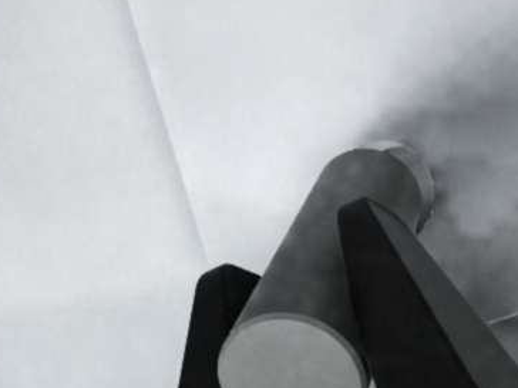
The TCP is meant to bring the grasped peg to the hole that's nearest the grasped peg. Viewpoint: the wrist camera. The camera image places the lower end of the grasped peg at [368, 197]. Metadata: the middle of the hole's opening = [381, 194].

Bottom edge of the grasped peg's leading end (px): [372, 246]
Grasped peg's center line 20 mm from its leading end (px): [343, 257]
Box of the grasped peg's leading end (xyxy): [316, 147, 421, 246]
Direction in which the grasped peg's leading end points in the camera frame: [0.19, -0.38, 0.90]
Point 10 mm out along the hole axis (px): [364, 193]
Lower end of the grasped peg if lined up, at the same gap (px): [369, 193]
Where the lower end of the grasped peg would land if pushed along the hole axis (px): [380, 198]
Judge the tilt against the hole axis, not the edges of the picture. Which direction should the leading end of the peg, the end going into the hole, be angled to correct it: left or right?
right
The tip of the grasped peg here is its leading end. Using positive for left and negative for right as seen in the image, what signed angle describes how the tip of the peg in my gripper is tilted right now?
4°
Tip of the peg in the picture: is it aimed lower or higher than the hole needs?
higher
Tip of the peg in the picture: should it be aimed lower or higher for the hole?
lower
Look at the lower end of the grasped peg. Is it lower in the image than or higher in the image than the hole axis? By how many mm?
1 mm lower
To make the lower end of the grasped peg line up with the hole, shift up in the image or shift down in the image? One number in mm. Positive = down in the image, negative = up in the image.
-1
